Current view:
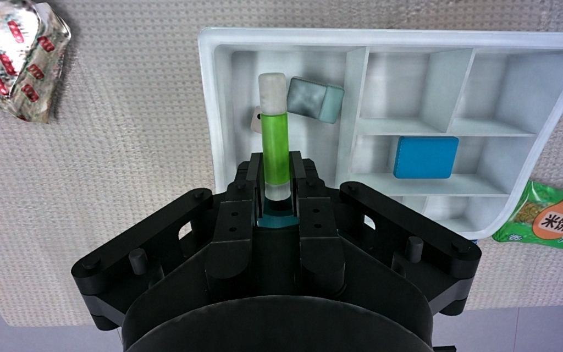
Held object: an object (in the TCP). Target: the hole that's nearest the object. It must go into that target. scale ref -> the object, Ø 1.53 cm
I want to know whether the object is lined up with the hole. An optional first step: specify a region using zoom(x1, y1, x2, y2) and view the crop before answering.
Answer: zoom(220, 70, 360, 210)
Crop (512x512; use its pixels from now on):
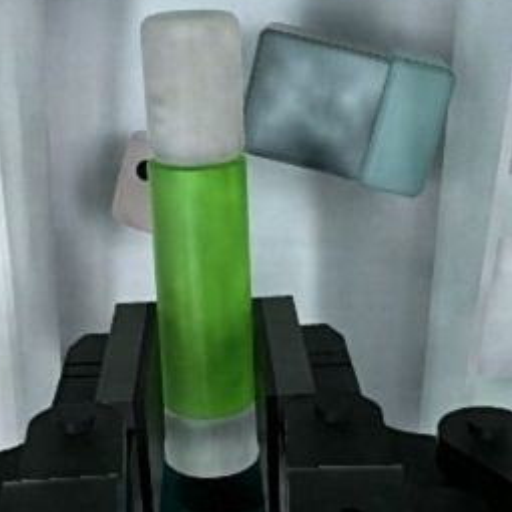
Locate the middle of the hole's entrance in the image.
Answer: [224, 489]
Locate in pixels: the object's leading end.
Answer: [212, 456]
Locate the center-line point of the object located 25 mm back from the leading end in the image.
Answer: [204, 315]
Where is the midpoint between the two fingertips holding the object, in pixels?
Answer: [207, 372]
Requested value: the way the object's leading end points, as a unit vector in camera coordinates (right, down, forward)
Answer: [0.04, 0.91, 0.41]
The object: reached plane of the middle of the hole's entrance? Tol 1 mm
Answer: No
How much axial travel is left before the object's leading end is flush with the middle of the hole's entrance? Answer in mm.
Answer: 4.1 mm
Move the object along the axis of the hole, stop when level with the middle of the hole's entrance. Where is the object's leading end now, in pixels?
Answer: [213, 478]
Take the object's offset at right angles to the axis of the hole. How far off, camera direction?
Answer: 3.9 mm too far from the camera.
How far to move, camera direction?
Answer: 3.9 mm toward the camera.
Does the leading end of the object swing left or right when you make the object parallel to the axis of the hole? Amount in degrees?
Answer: 0.2 degrees left
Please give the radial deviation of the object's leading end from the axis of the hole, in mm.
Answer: 4.3
